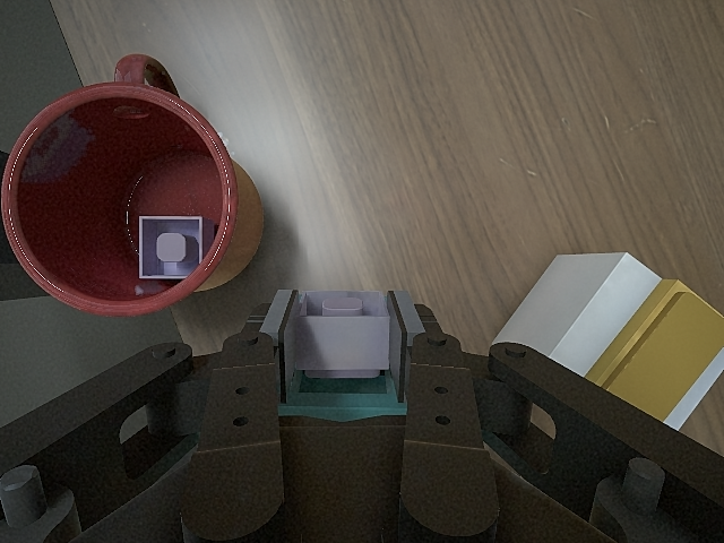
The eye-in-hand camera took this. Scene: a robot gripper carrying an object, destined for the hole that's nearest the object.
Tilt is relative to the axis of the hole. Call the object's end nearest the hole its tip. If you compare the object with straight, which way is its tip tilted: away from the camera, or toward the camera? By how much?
Toward the camera, 5 degrees
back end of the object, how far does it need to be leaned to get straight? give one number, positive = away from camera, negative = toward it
-5°
